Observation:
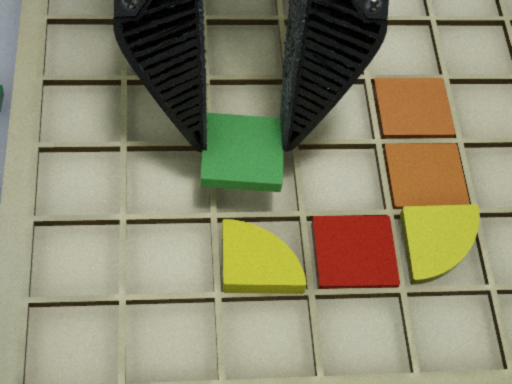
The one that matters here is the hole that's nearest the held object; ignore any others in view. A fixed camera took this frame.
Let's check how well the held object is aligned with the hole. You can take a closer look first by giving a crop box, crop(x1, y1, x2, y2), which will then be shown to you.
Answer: crop(110, 30, 340, 260)
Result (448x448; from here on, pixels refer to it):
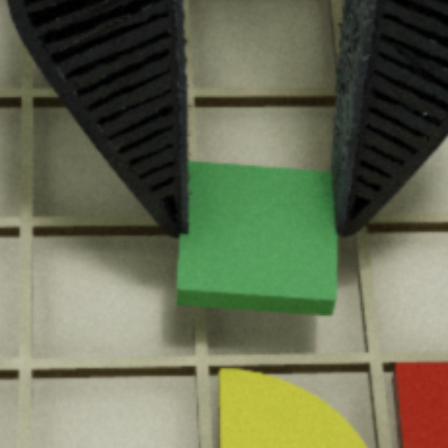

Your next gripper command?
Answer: Roll the held object 6° anticlockwise, as seen from its top. Move the held object 5.5 mm to the right and 2.3 mm away from the viewer. Then push it straight in.

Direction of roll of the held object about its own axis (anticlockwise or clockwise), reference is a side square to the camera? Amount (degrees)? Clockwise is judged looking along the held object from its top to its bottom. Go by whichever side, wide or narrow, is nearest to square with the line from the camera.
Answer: anticlockwise, 4°

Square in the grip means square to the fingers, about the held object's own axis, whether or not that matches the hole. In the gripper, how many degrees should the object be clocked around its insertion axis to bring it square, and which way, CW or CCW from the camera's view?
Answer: 5° CCW

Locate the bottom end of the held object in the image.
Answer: (257, 245)

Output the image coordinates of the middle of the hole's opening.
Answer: (283, 287)

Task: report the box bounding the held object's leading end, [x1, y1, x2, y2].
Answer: [175, 177, 335, 316]

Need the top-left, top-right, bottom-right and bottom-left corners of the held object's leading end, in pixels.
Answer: (184, 177), (335, 188), (333, 316), (175, 305)

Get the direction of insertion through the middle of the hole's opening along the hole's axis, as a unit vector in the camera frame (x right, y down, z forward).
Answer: [-0.08, 0.54, 0.84]

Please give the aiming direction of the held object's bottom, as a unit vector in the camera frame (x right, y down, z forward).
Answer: [-0.08, 0.53, 0.84]

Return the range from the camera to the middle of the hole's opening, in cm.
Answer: 33.6 cm

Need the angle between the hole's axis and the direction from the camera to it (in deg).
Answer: 34°

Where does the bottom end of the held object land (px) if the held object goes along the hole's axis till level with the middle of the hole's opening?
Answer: (251, 294)
